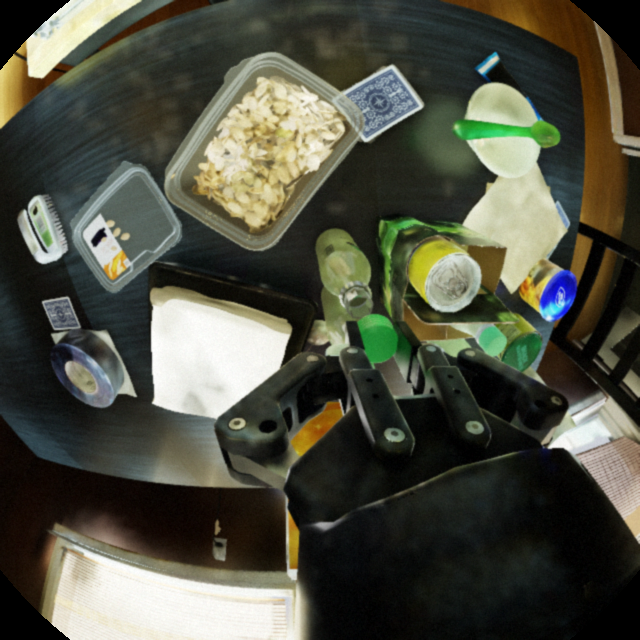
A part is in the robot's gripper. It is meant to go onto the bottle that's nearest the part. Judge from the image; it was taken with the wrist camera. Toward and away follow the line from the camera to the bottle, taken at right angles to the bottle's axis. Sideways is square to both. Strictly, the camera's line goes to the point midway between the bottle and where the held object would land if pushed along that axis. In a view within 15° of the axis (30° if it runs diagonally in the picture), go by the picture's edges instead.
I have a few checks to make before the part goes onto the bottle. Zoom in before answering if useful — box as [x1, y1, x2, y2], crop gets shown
[320, 280, 420, 380]
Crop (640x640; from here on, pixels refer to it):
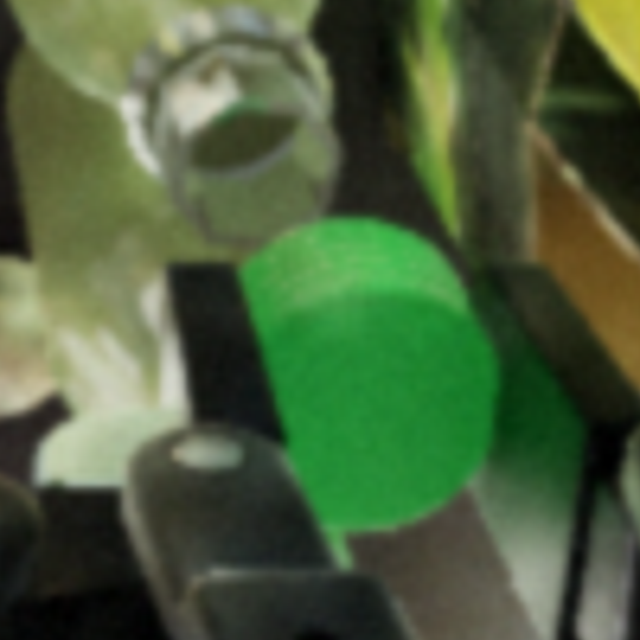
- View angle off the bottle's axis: 30.9 deg

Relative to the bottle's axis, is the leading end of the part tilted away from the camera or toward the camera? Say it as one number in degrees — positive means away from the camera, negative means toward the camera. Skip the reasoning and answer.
9.2

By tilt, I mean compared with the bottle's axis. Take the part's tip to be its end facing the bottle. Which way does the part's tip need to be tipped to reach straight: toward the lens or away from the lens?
Toward the lens, by 9.2°.

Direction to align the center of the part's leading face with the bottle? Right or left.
Left

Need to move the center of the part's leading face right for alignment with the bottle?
No
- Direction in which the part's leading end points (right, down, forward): [0.00, -0.39, 0.92]
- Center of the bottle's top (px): (257,175)
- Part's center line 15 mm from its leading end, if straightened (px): (374,421)
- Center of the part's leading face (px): (338,332)
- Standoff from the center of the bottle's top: 34.1 mm
